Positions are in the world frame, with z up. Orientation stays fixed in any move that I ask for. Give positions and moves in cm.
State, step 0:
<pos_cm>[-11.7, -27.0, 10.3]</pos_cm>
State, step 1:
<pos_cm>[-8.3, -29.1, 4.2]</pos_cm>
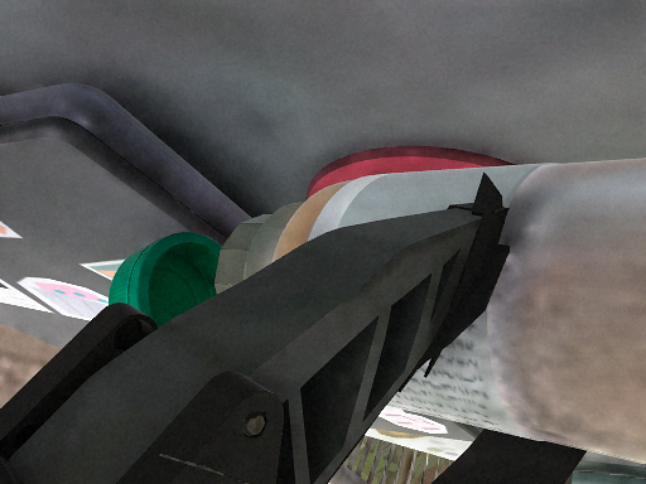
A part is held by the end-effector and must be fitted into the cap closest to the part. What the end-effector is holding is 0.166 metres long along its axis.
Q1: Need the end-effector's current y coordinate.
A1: -29.1 cm

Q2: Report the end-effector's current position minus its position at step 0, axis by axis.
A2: [3.4, -2.1, -6.1]
